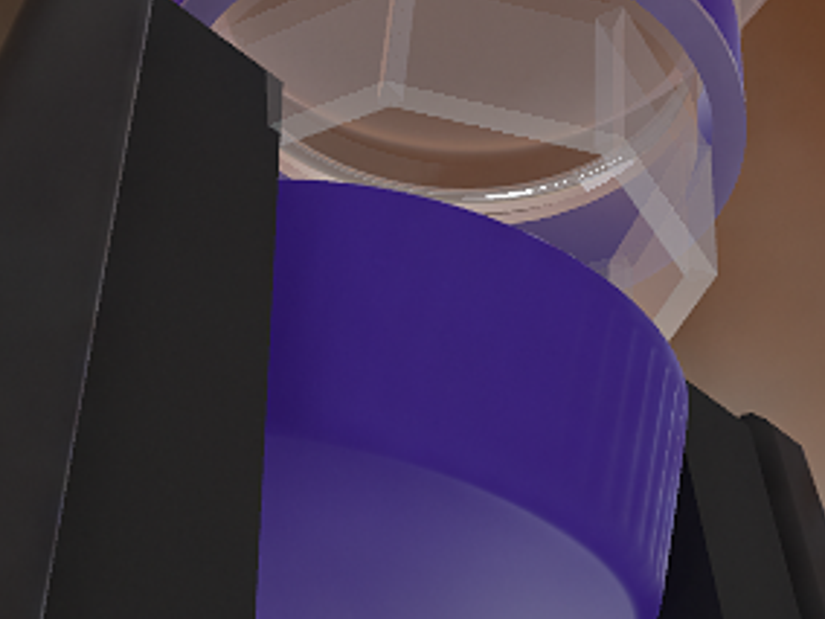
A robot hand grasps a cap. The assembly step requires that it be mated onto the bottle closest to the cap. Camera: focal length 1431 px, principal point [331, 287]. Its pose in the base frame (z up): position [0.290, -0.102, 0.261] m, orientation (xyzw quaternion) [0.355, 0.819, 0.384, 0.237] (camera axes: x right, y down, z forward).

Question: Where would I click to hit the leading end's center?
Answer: [366, 374]

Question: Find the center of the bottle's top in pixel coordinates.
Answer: [428, 280]

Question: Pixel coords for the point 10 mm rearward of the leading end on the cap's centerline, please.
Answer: [327, 549]

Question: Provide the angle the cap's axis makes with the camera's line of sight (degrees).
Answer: 60

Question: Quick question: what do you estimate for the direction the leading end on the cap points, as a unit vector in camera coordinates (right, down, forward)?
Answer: [0.20, -0.82, 0.54]

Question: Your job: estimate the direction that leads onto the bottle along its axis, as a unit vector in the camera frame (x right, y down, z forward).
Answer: [0.12, -0.80, 0.59]

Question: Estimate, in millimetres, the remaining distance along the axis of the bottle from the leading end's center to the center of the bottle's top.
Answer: 1.7 mm

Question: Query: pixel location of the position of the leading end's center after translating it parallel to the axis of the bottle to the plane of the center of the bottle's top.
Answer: [369, 348]

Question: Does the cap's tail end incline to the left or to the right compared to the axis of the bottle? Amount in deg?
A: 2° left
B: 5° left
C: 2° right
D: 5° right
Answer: B

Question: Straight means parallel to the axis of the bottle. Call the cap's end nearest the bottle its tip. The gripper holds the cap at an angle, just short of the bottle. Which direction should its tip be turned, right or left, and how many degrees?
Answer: Left, 5 degrees

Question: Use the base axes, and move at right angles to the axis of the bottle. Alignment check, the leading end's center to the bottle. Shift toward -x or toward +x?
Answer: -x

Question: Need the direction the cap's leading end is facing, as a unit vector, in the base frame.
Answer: [-0.10, 0.03, -0.99]

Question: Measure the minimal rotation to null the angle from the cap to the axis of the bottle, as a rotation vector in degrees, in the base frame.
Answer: [-2, -6, 0]

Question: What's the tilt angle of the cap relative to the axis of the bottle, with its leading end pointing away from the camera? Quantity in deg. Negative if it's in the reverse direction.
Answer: -3

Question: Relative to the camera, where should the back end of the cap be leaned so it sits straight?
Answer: Toward the camera

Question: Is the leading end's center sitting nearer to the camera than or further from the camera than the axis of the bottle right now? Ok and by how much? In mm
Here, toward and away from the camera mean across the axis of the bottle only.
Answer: 6.4 mm further
